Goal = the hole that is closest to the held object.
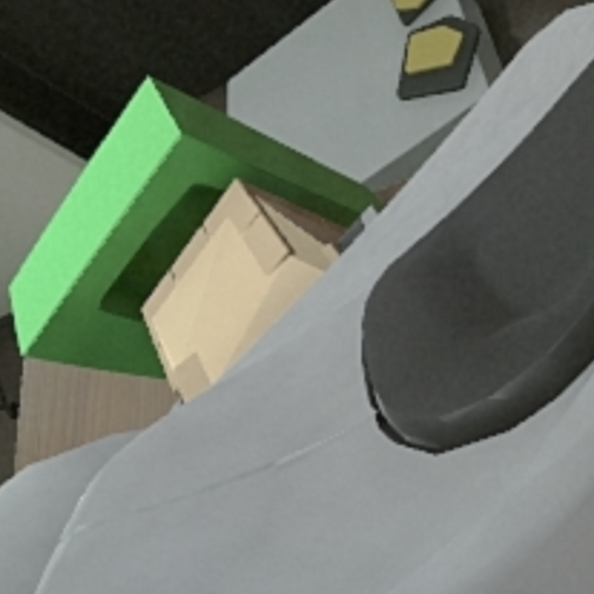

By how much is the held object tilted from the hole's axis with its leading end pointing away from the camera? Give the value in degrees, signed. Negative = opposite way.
6

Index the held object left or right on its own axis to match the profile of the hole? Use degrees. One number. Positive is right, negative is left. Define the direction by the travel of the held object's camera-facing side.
0

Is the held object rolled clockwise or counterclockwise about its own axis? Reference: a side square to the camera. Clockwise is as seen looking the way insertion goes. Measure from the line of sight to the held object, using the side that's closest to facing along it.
Counterclockwise

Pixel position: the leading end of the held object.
x=250, y=269

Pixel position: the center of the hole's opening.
x=209, y=270

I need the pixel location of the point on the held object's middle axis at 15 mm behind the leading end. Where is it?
x=269, y=299

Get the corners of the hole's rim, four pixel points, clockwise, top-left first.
x=191, y=178, x=320, y=228, x=223, y=338, x=91, y=311

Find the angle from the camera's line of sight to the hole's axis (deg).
51

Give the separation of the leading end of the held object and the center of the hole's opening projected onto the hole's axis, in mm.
7.7

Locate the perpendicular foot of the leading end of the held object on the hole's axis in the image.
x=217, y=286

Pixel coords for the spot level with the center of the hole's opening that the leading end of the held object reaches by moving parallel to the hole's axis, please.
x=241, y=254

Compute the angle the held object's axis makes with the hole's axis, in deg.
6
